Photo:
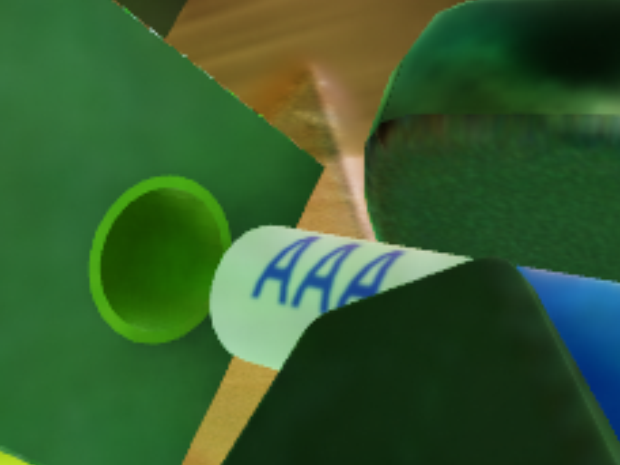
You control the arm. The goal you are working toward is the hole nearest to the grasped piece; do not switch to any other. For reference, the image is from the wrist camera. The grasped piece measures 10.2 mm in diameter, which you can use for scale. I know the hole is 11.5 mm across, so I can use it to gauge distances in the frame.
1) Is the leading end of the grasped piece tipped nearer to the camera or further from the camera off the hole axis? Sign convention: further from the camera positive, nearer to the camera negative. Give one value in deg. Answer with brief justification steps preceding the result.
If it were straight, the grasped piece would be seen about 40° from end-on
It's seen about 40° from end-on
Its back end leans 40 - 40 = 0°
Answer: 0
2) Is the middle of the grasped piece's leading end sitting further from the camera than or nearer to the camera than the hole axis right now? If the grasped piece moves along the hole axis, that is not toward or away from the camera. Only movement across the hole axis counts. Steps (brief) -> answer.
Leading end at (261, 292), hole at (163, 259)
Gap along the axis ≈ 9.7 mm
Pushed straight in, it lands at (187, 275)
Its miss has a component of 26.7 px further from the camera
Scale that way ≈ 10.15 px/mm
Offset = 26.7 / 10.15 = 2.6 mm
Answer: further
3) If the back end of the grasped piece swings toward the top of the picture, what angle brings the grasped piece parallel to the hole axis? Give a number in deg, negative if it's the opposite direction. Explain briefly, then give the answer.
Leading end at (261, 292)
30 mm back along its center line: (578, 364)
If it were straight, that would be at (575, 364)
The difference has a component of 0.2 px toward the top of the picture
At about 17.21 px/mm, that's 0.2 / 17.21 = 0.0 mm
Its back end leans asin(0.0 / 30) = 0° that way
Answer: 0
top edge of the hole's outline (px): (182, 189)
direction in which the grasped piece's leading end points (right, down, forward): [-0.73, -0.01, 0.69]
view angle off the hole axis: 35°
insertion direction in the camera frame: [-0.72, -0.01, 0.69]
